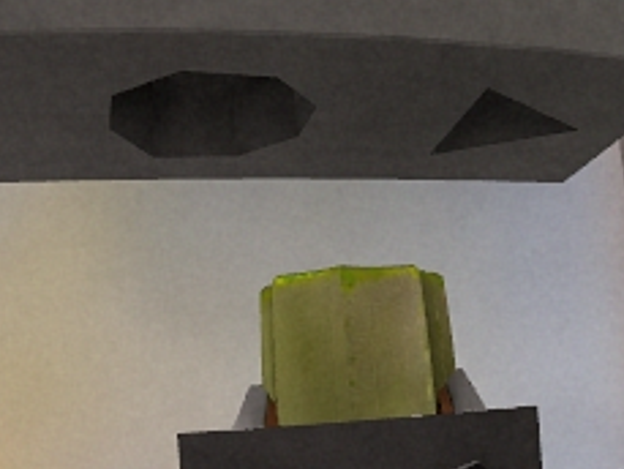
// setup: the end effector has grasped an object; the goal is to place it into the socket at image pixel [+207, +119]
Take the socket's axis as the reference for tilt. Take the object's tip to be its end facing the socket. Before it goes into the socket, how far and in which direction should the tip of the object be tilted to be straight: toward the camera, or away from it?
5° away from the camera

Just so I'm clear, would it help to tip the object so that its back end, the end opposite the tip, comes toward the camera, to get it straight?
Yes

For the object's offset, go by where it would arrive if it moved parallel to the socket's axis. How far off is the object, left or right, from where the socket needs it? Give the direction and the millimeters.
26.6 mm right

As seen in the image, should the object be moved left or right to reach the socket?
Left

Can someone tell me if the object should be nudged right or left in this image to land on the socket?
It should be nudged left.

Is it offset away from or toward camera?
Away
